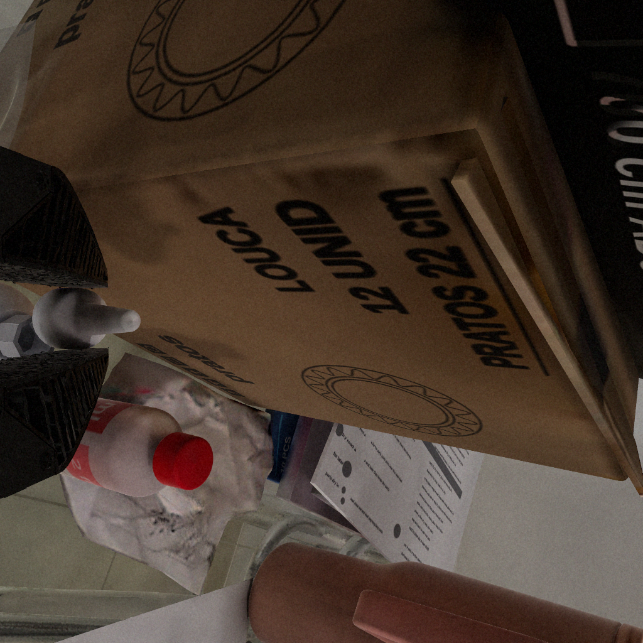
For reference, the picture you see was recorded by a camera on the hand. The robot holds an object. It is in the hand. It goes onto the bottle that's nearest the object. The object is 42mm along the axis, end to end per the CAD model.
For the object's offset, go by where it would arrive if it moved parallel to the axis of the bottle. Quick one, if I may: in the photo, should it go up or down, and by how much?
Down, 7 mm
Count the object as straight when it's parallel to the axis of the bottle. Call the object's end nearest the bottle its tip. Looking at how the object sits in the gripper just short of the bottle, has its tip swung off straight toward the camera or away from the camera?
Its tip has swung 6.4° away from the camera.
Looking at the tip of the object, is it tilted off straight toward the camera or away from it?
Away
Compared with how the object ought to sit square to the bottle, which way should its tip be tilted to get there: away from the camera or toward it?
Toward it
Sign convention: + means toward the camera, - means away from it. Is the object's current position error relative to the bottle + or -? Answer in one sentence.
The error is -.
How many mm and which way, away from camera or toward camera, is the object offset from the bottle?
5 mm away from the camera.
